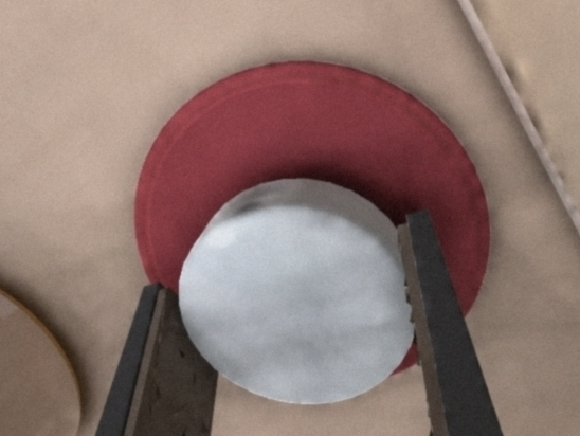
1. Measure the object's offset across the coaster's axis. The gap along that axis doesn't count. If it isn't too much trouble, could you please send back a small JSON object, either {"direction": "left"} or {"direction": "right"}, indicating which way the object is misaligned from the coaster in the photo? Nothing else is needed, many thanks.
{"direction": "right"}

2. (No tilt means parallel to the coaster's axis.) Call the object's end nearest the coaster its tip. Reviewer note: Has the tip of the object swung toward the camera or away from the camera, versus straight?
The tip has swung 3° toward the camera.

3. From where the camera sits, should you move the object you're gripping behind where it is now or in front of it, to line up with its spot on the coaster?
In front

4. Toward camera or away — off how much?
1 mm away from the camera.

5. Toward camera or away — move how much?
1 mm toward the camera.
